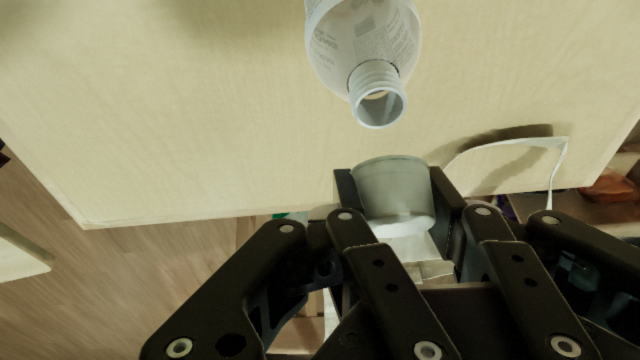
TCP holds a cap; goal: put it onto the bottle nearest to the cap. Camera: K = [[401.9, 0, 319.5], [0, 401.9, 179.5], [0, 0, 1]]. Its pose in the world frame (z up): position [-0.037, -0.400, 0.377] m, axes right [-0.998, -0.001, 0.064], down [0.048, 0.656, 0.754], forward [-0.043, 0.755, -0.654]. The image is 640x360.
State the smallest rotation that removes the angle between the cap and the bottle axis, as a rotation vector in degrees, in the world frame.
[17, -1, 0]

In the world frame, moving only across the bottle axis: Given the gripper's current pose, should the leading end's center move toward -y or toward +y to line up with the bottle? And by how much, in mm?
0.7 mm -y

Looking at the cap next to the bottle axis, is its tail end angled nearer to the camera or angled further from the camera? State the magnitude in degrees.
16° further

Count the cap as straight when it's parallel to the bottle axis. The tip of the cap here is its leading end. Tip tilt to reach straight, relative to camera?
16° away from the camera.

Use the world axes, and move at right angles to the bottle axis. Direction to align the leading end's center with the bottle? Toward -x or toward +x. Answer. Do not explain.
-x

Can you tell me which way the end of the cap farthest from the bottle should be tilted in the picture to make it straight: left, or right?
Right

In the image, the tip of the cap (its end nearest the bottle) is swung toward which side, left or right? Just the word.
right

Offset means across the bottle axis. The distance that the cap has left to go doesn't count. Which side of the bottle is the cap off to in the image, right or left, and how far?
Left, 3.0 mm

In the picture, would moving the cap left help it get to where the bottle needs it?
No
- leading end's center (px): x=388, y=172
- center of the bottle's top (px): x=380, y=108
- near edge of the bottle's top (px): x=375, y=87
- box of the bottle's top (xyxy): [353, 86, 406, 128]
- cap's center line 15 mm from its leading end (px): x=392, y=207
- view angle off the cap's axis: 66°
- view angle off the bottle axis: 41°
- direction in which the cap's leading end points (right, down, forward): [-0.04, -0.91, 0.40]
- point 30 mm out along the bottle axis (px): x=391, y=154
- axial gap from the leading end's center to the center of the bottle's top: 39.4 mm
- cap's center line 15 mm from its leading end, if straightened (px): x=395, y=201
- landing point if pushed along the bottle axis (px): x=373, y=110
